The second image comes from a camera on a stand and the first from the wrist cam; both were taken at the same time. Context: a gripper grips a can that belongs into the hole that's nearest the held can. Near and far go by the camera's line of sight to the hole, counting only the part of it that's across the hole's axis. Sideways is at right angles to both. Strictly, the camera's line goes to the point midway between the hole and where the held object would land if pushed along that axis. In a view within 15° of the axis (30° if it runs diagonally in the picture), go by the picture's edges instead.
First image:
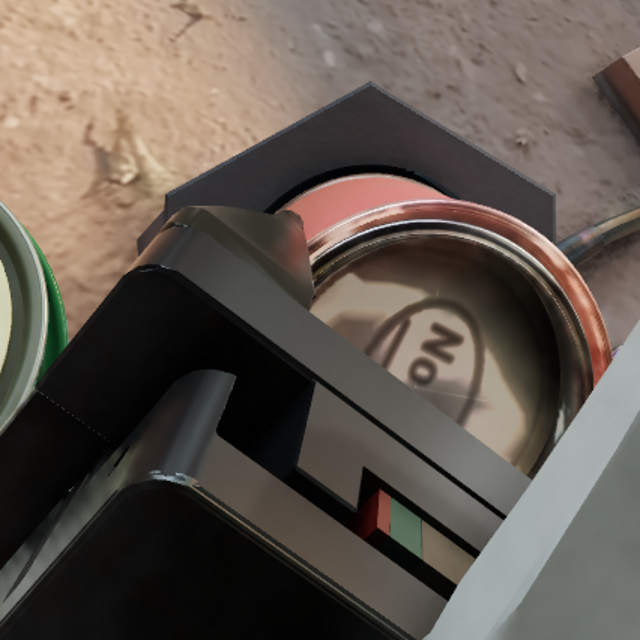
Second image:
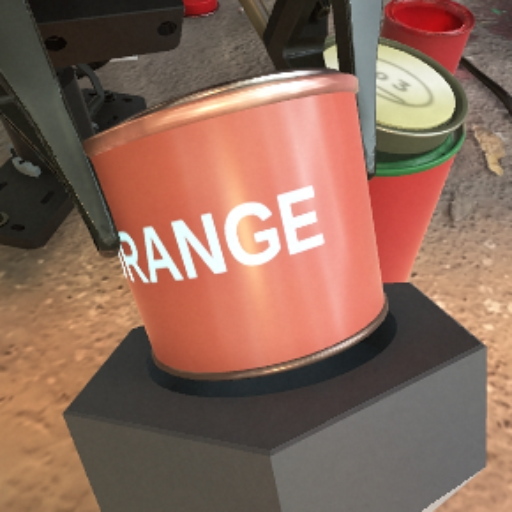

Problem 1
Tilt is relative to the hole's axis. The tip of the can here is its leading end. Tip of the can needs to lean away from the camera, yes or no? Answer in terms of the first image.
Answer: Yes

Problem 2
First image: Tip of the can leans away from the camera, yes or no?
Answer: No
